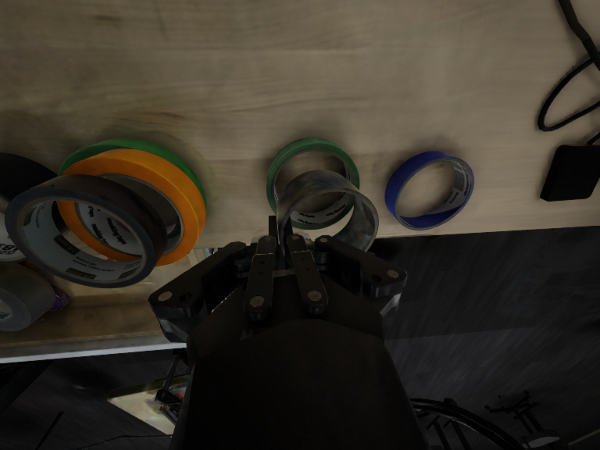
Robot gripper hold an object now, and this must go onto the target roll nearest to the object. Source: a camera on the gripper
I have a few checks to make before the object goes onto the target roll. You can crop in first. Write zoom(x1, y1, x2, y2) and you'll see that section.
zoom(200, 70, 420, 290)
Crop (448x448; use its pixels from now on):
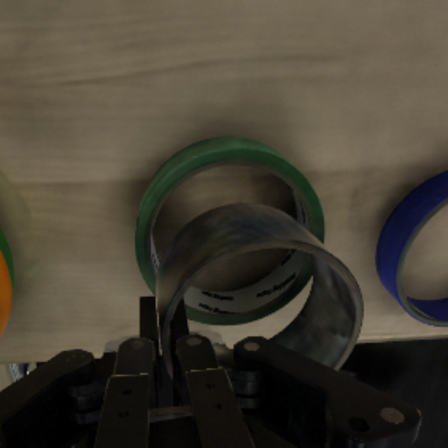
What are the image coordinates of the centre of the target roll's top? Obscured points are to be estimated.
(231, 247)
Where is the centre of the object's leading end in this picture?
(237, 283)
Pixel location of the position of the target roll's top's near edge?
(200, 153)
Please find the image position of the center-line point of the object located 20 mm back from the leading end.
(246, 303)
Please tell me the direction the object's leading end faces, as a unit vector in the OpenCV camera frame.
[-0.14, -0.49, 0.86]
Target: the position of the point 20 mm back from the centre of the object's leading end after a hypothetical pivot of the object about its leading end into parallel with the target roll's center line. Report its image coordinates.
(243, 305)
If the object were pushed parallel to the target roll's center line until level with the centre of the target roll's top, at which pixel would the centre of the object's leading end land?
(235, 277)
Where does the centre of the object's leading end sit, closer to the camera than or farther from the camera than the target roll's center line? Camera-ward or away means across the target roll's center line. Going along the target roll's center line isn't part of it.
Farther
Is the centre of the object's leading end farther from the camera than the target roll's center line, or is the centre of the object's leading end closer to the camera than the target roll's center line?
Farther
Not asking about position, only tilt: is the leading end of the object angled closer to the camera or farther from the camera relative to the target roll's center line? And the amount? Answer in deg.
1° farther
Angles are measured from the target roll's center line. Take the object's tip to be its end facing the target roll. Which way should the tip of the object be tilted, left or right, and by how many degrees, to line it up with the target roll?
Right, 4 degrees
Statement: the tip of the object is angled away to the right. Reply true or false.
false
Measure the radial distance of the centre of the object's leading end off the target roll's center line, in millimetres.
16
